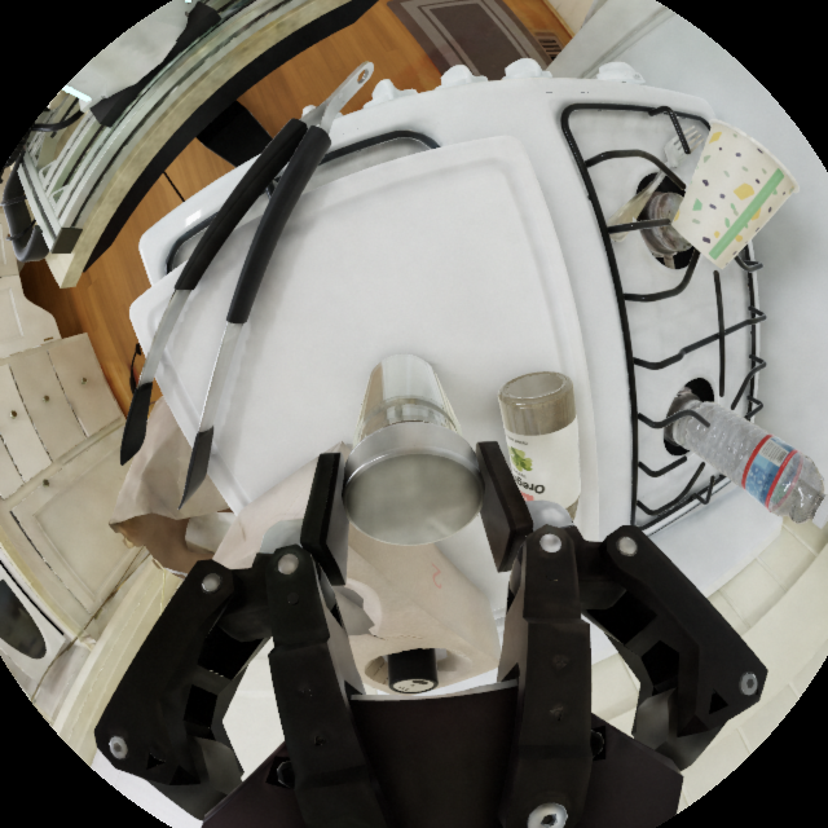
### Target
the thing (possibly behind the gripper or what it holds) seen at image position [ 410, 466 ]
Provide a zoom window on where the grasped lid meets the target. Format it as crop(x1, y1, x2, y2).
crop(340, 390, 520, 570)
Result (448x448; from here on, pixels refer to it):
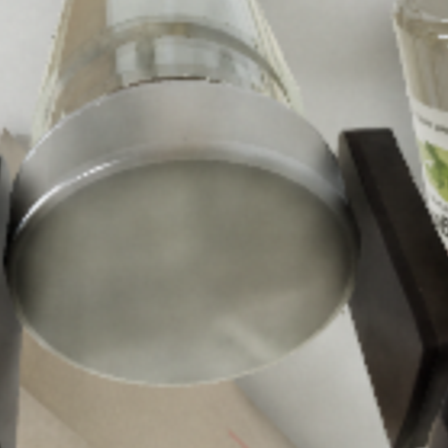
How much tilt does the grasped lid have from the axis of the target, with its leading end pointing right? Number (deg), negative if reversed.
0
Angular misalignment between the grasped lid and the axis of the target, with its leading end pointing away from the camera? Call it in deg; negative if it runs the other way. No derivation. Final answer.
-11
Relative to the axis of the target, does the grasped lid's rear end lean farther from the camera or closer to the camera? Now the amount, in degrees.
farther, 11 degrees
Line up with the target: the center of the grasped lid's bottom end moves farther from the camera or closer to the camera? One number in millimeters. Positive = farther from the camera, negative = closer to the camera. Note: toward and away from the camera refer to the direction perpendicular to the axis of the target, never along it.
-0.1
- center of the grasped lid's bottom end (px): (178, 216)
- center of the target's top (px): (174, 190)
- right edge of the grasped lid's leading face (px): (342, 198)
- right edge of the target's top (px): (311, 176)
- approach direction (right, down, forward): [-0.06, -0.37, 0.93]
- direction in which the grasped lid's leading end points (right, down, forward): [-0.07, -0.54, 0.84]
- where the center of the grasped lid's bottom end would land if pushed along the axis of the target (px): (175, 191)
